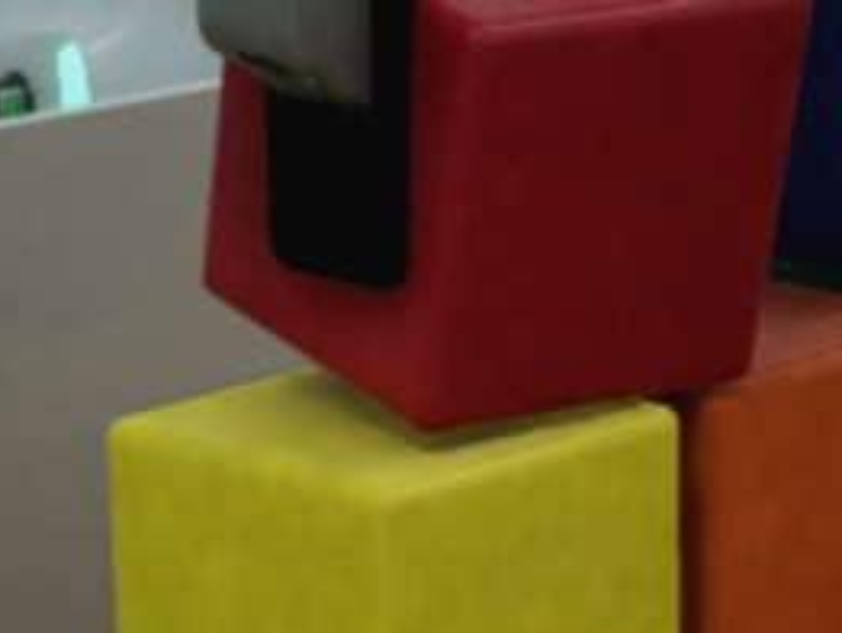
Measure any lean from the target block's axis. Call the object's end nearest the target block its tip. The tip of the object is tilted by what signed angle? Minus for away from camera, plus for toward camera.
-8°
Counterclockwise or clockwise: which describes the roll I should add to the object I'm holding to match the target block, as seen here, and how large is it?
Counterclockwise, 9°.
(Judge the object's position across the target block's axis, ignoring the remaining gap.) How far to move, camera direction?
15.0 mm toward the camera.
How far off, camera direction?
15.0 mm too far from the camera.
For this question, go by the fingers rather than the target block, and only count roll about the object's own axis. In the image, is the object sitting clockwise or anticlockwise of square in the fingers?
clockwise
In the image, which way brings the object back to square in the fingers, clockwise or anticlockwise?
anticlockwise
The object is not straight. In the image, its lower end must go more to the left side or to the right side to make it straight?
right
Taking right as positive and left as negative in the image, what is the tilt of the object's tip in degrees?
-8°
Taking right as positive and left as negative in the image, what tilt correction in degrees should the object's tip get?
8°
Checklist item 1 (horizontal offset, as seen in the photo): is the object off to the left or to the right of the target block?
Right
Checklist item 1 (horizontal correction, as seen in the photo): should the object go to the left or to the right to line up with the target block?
Left
